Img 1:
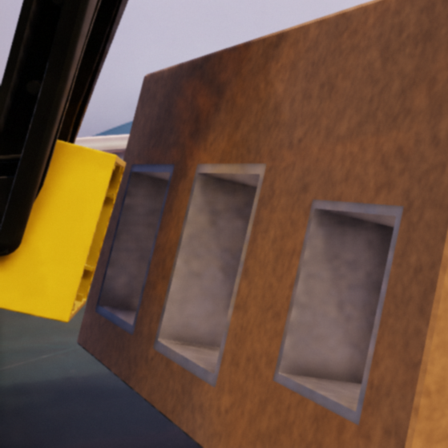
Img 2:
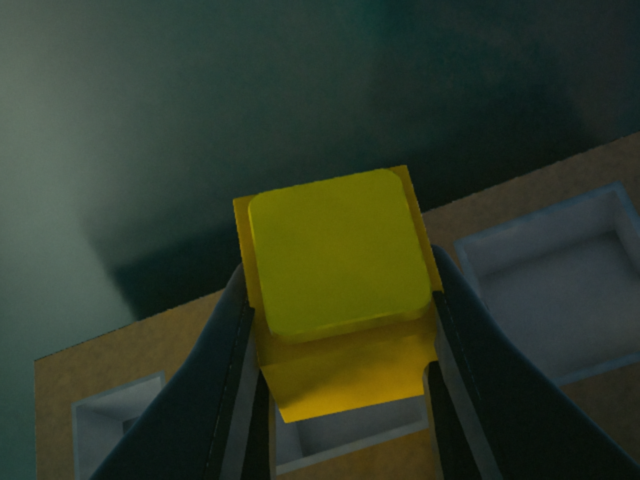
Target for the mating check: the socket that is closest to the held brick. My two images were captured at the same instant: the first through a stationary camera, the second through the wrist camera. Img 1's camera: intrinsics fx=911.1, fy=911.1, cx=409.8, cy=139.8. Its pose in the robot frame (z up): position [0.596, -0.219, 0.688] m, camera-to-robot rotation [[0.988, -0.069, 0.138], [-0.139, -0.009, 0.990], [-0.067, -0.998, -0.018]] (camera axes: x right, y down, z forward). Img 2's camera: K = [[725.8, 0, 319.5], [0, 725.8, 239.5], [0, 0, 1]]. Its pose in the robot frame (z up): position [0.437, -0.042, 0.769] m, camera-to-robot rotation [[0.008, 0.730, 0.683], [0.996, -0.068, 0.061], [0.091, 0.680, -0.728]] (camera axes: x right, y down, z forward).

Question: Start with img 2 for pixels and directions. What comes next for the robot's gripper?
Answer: Swing the held brick's back end 17° left, pivoting on its leading end. Shift the held brick 10.5 mm left. Then push it straight in.
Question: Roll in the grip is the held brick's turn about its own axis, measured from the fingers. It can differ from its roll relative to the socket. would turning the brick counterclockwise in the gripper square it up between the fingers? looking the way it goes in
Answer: no
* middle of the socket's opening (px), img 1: (205,263)
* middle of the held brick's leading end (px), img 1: (100,235)
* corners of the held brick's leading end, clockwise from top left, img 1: (117,155), (126,162), (85,304), (67,323)
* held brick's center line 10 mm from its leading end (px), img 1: (49,223)
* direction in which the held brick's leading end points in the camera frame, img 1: [0.94, 0.27, 0.22]
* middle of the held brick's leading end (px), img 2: (344,336)
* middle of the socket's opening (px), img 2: (328,368)
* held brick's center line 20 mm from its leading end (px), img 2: (341,301)
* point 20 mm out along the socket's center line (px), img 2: (298,345)
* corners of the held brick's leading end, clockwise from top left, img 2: (261,284), (399,256), (436,392), (284,423)
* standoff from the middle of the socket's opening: 19.1 mm
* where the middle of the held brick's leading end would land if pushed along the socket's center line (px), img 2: (370,359)
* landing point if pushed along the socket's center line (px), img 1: (190,253)
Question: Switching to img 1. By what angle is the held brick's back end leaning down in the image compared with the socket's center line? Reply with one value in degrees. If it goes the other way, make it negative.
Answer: -3
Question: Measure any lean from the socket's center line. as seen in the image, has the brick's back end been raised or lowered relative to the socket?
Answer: it's been raised.
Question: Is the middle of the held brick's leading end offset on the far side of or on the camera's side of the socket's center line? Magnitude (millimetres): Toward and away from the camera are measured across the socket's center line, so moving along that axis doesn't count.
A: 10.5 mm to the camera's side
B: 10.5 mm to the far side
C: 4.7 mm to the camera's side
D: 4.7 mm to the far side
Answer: B
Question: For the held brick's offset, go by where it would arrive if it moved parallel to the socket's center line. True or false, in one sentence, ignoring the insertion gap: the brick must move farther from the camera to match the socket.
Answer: False, it must not move farther from the camera.
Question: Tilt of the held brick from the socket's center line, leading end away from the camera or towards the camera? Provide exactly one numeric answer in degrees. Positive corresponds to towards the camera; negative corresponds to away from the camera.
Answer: +17
